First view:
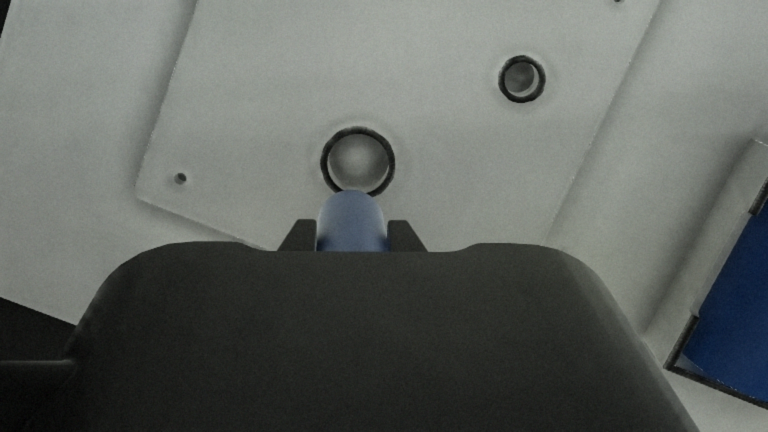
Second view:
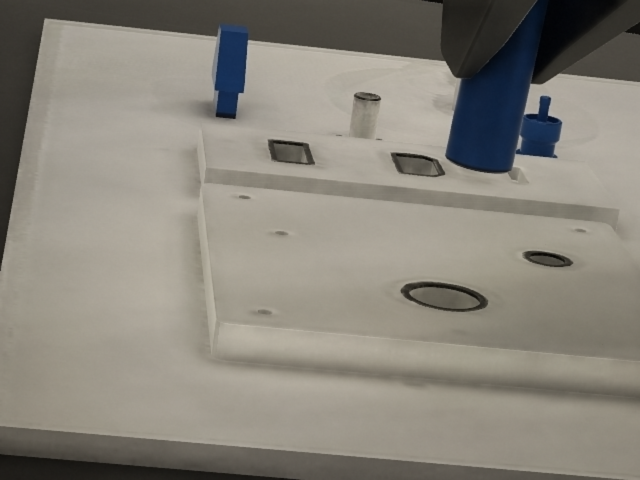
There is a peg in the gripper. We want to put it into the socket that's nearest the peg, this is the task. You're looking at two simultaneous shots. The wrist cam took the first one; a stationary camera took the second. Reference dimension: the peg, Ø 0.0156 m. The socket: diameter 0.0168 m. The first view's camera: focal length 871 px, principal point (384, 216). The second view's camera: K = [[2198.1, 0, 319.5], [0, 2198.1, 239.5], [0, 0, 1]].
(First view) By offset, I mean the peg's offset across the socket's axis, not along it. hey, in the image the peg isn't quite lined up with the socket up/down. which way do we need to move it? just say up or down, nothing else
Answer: up
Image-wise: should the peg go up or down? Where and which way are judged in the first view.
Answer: Up
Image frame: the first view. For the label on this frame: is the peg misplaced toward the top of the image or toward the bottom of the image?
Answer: Bottom
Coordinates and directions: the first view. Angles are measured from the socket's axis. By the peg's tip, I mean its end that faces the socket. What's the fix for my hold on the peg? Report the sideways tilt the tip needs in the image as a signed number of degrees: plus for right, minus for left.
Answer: 3°
